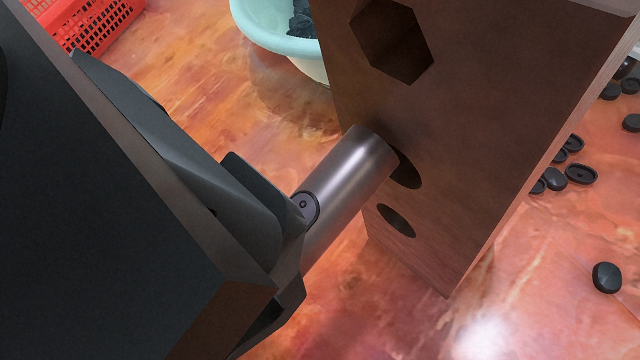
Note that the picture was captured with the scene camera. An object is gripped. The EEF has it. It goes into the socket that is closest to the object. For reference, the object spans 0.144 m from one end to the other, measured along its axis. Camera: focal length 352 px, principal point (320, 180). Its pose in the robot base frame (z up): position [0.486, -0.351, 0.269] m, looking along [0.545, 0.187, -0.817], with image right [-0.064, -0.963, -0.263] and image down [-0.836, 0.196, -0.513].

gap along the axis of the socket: 4.1 mm
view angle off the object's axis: 73°

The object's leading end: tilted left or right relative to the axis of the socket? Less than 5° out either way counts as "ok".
ok

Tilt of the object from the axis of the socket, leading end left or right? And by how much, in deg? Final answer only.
3° left
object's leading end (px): (375, 145)
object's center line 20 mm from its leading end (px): (340, 185)

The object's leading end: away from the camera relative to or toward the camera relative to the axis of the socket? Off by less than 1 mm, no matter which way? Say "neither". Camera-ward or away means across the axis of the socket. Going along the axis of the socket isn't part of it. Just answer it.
toward

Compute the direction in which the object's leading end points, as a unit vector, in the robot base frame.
[0.65, -0.75, 0.12]
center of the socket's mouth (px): (393, 164)

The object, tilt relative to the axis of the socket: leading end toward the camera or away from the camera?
toward

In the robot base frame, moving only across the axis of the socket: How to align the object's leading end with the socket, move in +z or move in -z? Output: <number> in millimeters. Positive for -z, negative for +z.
15.3
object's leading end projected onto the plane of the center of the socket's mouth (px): (382, 137)

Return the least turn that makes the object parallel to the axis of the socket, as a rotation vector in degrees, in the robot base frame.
[5, 4, 0]
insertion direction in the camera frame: [0.68, -0.70, 0.22]
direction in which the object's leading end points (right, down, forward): [0.65, -0.75, 0.12]

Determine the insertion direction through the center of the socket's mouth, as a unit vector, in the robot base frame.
[0.66, -0.75, 0.00]
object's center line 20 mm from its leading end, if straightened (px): (339, 182)
